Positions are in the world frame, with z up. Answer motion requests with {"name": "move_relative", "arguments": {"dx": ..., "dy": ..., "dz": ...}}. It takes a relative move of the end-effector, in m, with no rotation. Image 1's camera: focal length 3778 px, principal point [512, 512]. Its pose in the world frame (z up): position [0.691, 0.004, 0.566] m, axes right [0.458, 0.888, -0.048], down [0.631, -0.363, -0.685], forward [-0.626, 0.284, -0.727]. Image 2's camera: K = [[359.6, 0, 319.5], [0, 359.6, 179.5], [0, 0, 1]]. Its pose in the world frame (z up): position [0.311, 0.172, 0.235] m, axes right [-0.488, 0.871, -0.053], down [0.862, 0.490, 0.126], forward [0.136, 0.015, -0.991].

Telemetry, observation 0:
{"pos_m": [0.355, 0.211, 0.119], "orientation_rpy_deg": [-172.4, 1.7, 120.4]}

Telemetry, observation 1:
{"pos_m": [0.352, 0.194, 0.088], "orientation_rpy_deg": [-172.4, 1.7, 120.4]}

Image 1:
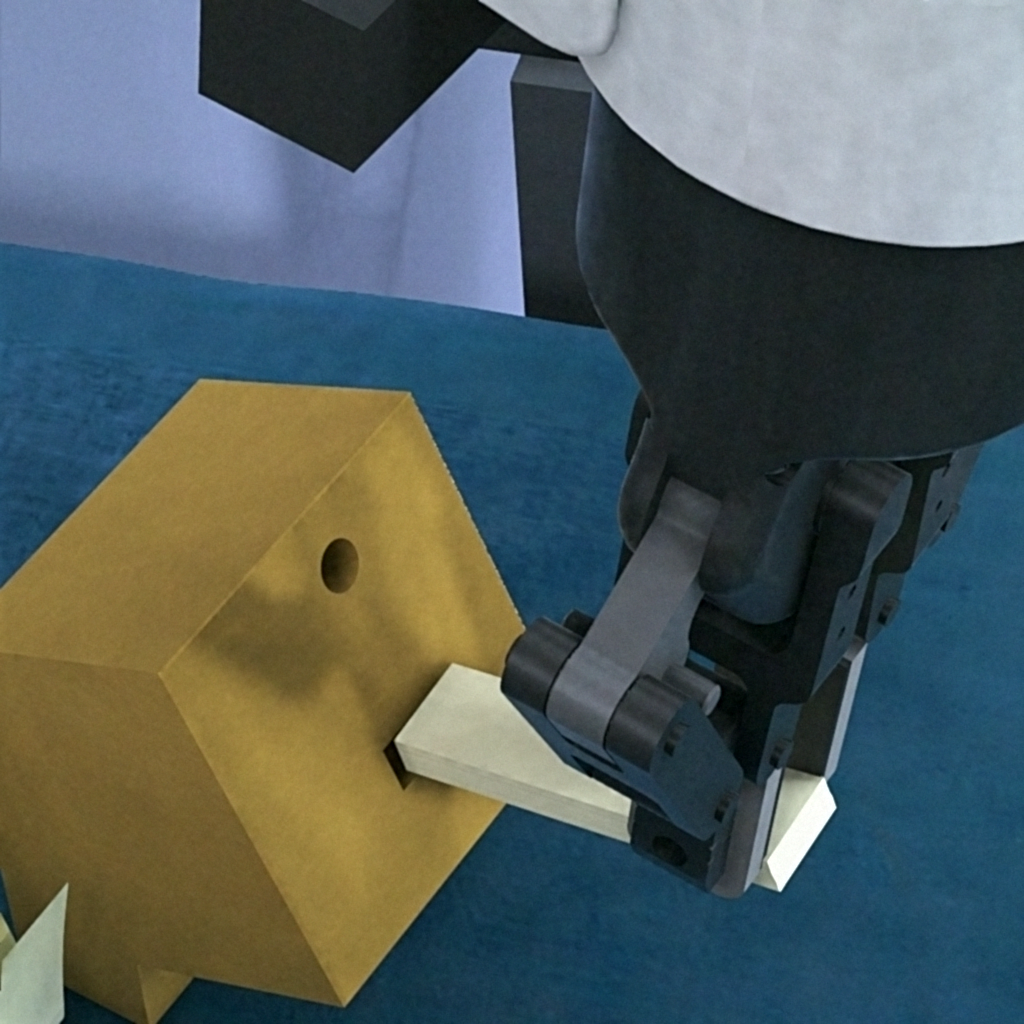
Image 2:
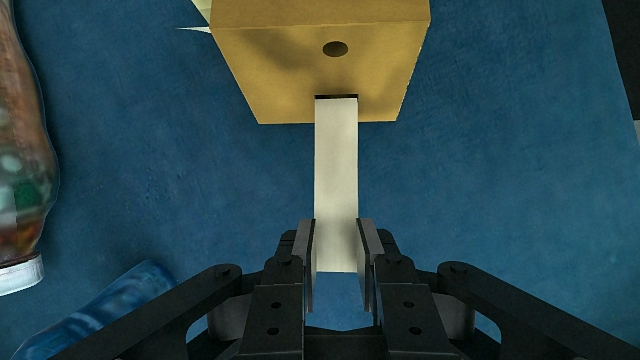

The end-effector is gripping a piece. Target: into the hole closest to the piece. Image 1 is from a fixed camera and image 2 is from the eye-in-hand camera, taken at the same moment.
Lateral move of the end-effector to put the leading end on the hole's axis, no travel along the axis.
{"name": "move_relative", "arguments": {"dx": 0.001, "dy": 0.001, "dz": -0.004}}

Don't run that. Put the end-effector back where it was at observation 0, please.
{"name": "move_relative", "arguments": {"dx": 0.003, "dy": 0.017, "dz": 0.031}}

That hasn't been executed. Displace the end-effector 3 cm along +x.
{"name": "move_relative", "arguments": {"dx": 0.030, "dy": 0.000, "dz": 0.000}}

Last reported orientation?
[-172.4, 1.7, 120.4]
